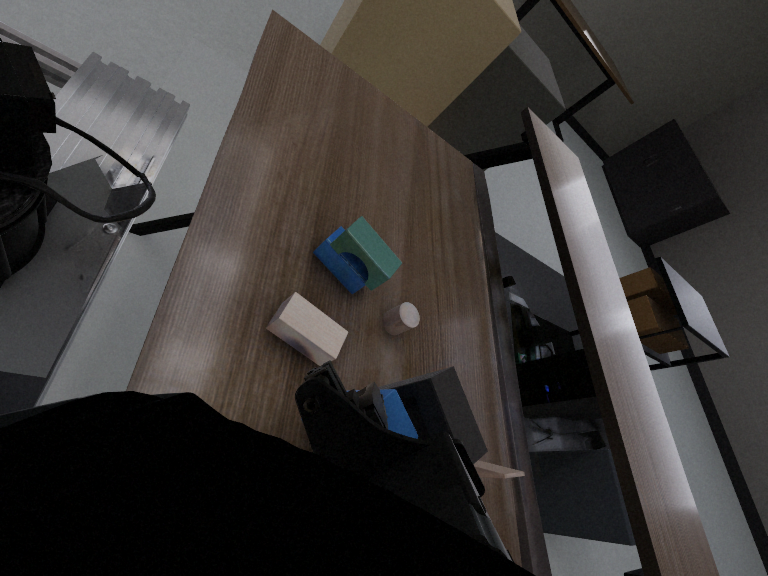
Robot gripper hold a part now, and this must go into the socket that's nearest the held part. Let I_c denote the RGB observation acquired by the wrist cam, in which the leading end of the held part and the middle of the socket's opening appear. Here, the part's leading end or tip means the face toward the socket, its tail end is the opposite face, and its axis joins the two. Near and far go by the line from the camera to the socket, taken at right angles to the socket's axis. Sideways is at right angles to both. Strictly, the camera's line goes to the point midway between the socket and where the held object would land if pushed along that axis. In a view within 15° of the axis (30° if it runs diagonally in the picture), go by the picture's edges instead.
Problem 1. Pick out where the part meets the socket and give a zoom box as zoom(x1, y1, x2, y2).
zoom(310, 290, 530, 510)
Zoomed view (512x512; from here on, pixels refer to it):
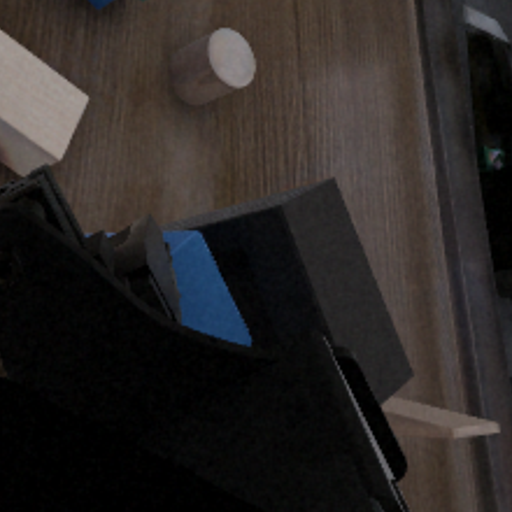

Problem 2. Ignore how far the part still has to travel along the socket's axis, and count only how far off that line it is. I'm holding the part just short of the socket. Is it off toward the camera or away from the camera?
It's off toward the camera.

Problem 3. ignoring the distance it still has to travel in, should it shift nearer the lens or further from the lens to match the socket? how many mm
further from the lens, 9.9 mm

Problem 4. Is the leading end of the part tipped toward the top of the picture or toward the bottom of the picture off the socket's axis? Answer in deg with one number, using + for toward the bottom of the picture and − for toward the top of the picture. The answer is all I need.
-11

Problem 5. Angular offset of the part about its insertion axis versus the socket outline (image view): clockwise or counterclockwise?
clockwise

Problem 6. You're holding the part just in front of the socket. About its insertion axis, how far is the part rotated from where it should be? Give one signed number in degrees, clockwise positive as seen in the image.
+7°

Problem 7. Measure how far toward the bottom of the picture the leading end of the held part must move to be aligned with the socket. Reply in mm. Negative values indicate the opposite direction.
13.7

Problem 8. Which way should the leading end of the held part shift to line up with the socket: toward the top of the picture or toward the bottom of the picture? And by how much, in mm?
13.7 mm down

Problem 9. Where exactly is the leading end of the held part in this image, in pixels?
(148, 281)

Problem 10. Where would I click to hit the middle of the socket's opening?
(185, 324)

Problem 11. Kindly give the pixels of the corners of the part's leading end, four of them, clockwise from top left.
(61, 232), (200, 228), (256, 342), (107, 324)

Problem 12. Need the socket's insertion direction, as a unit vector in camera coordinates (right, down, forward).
[0.72, -0.14, 0.68]

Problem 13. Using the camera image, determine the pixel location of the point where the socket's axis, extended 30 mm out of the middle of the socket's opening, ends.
(98, 376)

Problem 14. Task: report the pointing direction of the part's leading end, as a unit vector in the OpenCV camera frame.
[0.67, -0.36, 0.65]

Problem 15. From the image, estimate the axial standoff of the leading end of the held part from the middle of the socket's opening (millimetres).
11.9

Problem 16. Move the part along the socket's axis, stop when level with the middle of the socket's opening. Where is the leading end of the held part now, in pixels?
(181, 264)

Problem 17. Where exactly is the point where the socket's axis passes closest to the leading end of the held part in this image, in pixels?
(152, 343)
